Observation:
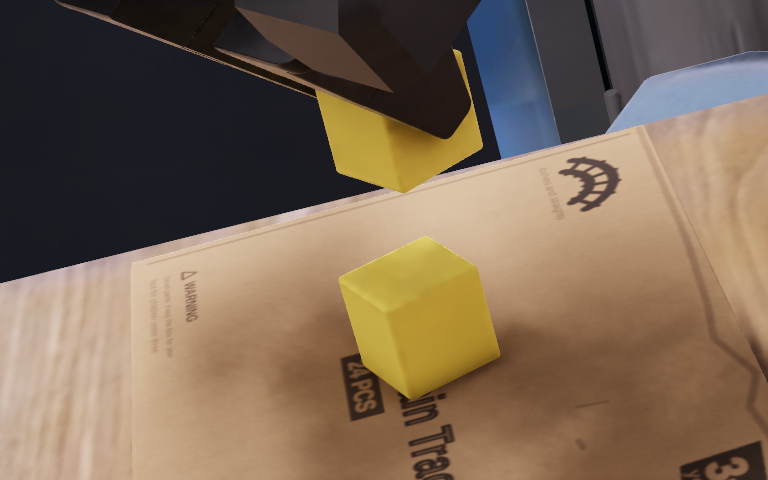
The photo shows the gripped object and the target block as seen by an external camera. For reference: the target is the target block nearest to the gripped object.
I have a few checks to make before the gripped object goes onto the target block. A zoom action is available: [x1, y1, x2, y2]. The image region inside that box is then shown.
[260, 60, 560, 360]
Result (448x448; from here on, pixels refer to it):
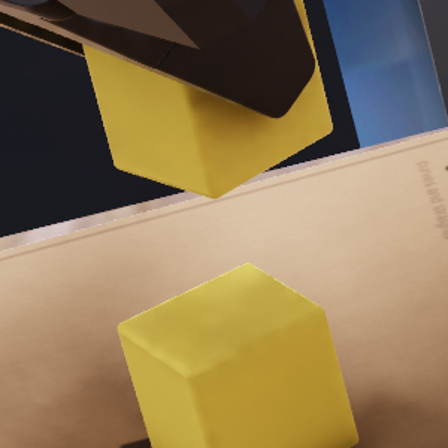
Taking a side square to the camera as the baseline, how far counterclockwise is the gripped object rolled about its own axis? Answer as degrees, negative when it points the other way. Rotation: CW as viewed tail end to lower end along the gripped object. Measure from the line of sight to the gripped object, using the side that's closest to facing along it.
34
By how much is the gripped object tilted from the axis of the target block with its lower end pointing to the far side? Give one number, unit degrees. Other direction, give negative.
0
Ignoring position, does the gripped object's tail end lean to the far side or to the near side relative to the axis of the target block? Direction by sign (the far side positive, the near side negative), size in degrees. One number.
0
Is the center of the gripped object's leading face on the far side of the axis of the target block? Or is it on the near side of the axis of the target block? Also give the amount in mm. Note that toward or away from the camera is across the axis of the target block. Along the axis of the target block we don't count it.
Far side, 5.7 mm
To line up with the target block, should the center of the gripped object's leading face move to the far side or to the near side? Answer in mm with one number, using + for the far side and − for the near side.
-5.7
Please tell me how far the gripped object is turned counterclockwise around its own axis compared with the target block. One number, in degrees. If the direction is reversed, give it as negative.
12
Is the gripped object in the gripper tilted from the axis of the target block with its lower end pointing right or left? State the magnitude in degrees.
Left, 1 deg
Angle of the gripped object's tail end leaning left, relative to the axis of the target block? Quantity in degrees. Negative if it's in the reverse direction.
-1
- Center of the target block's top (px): [218, 315]
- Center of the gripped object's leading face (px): [224, 151]
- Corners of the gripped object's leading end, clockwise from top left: [113, 170], [233, 102], [336, 131], [215, 202]
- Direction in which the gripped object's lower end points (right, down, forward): [0.23, 0.87, 0.44]
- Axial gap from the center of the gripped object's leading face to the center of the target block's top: 24.5 mm
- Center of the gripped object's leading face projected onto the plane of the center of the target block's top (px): [261, 286]
